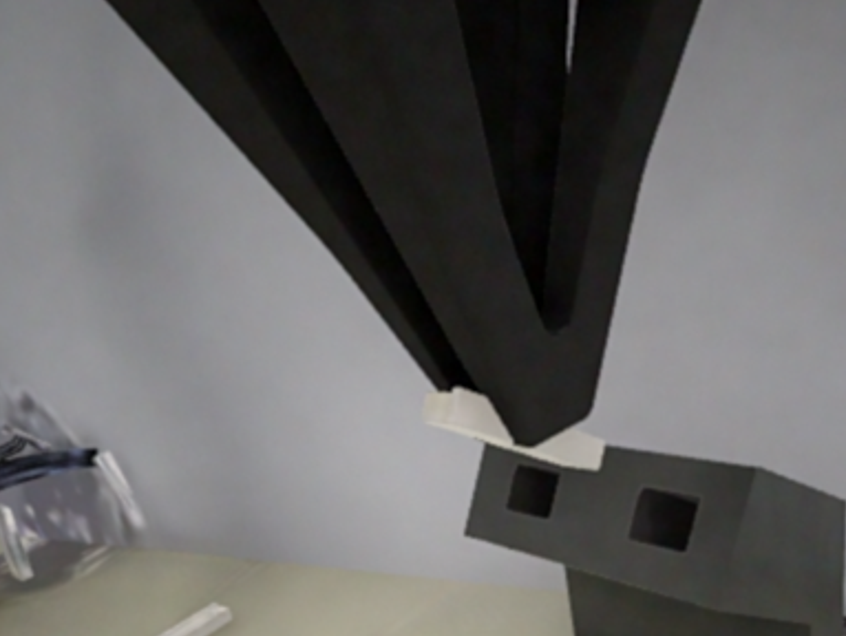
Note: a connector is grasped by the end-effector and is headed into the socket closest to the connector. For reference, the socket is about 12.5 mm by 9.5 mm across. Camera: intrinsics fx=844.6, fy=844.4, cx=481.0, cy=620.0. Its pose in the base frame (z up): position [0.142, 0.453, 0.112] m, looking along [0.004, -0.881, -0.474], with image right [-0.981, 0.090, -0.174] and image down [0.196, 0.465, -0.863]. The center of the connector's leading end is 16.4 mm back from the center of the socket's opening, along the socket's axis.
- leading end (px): (584, 453)
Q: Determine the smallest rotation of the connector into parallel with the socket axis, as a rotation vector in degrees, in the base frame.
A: [0, 0, 0]
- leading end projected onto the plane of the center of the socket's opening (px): (644, 472)
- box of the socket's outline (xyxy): [627, 486, 701, 553]
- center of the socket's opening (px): (662, 519)
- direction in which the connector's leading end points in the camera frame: [0.72, 0.08, 0.69]
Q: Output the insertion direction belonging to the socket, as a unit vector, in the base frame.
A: [-0.69, -0.51, -0.51]
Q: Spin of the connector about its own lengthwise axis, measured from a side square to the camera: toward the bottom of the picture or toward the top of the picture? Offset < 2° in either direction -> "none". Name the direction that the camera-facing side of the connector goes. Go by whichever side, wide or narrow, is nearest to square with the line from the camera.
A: up
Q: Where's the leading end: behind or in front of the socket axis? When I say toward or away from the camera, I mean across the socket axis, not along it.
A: behind
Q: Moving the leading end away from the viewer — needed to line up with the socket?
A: no
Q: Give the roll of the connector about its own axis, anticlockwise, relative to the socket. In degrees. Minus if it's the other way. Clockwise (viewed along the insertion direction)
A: +1.5
